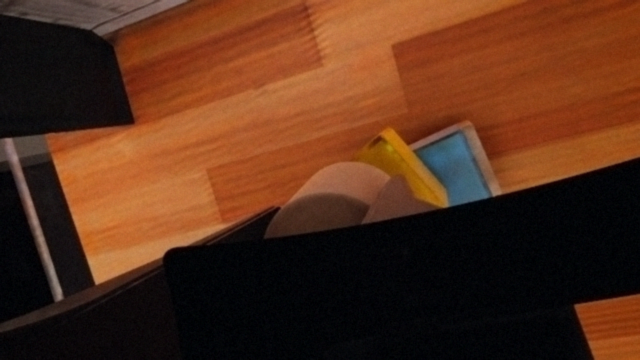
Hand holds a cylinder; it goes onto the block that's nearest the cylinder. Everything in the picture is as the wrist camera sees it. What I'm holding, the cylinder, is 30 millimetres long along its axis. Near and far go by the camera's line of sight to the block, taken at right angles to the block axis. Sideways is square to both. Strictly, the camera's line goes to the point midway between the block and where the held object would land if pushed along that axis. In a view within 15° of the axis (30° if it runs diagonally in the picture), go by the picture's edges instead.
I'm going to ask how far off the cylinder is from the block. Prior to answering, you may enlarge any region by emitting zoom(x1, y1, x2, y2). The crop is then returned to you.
zoom(160, 30, 470, 340)
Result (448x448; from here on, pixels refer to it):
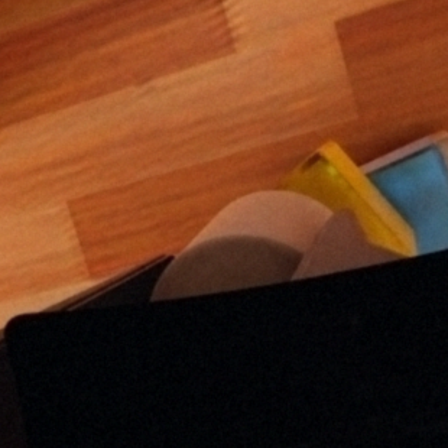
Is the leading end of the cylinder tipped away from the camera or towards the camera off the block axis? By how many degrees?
Towards, 3 degrees
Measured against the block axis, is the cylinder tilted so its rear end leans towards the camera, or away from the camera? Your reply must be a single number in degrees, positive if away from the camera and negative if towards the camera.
+3
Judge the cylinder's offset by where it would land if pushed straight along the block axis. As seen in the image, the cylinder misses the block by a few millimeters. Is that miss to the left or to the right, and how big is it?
To the left, 4 mm
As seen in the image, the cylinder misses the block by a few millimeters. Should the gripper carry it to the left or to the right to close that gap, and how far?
To the right, 4 mm
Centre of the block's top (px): (310, 255)
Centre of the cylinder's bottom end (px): (278, 268)
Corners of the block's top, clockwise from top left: (207, 246), (318, 148), (420, 264), (302, 356)
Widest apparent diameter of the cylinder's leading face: 164 px
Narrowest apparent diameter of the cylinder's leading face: 152 px
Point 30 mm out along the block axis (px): (285, 300)
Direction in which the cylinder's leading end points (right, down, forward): [0.22, -0.24, 0.95]
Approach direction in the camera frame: [0.23, -0.18, 0.96]
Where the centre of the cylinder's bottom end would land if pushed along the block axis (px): (289, 252)
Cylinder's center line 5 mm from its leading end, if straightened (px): (273, 276)
